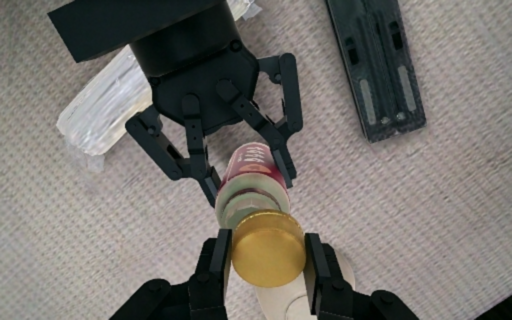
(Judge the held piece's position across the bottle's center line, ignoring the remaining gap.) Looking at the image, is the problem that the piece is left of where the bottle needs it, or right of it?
It's right of it.

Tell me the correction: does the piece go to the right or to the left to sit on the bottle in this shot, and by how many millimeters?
To the left, 10 millimeters

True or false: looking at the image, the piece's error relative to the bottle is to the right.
True

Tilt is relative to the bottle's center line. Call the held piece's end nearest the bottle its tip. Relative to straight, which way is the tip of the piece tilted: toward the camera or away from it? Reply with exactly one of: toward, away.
toward

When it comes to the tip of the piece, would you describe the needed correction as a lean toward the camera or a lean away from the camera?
Away

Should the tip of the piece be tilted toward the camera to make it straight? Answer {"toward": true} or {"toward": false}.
{"toward": false}
